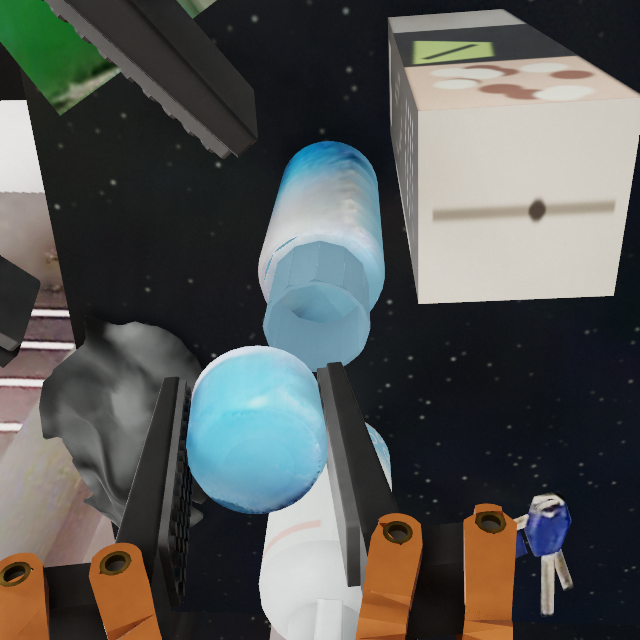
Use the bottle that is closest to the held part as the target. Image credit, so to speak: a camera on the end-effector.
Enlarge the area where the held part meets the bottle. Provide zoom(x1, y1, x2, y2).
zoom(80, 220, 390, 530)
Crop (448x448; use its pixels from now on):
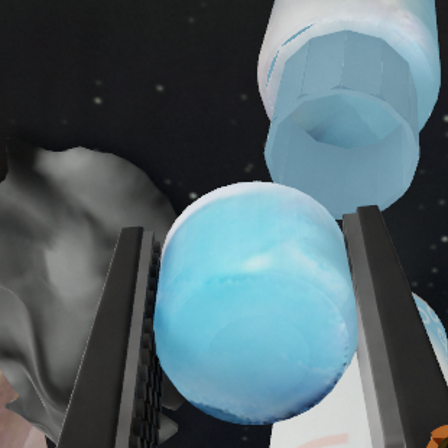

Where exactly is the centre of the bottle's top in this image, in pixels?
[341, 156]

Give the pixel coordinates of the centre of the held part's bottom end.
[255, 265]

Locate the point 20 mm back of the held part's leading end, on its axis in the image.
[257, 319]

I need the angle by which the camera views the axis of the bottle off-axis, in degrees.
31.2

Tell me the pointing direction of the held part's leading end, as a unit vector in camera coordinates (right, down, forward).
[-0.10, -0.40, 0.91]

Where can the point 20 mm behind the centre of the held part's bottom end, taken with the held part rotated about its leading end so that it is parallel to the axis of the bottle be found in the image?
[242, 329]

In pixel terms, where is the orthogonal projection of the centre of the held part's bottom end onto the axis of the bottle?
[337, 197]

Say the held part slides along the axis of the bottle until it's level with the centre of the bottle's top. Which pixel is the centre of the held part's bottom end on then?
[264, 221]

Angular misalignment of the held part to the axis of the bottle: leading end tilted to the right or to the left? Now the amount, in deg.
7.1 deg left

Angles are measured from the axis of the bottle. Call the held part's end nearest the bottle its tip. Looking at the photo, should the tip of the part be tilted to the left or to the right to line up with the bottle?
To the right.

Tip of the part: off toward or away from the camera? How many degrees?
Away, 8.0°

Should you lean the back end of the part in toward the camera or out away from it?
away

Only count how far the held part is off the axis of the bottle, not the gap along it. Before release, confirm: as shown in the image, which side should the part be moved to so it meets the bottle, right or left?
Right

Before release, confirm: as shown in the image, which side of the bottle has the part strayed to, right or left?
Left

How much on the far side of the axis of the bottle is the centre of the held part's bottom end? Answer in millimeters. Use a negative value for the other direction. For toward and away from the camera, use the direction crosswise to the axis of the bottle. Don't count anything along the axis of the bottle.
+19.7

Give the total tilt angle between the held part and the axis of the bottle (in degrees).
10.7
